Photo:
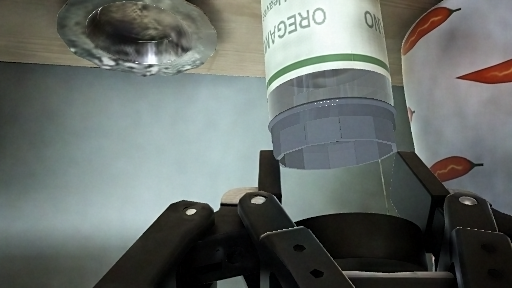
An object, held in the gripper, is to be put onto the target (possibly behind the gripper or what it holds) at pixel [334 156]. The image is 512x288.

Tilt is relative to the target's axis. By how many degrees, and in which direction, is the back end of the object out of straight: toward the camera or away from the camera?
15°, toward the camera
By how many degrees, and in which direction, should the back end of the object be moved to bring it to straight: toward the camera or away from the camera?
15°, away from the camera
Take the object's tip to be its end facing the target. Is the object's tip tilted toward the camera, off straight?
No.
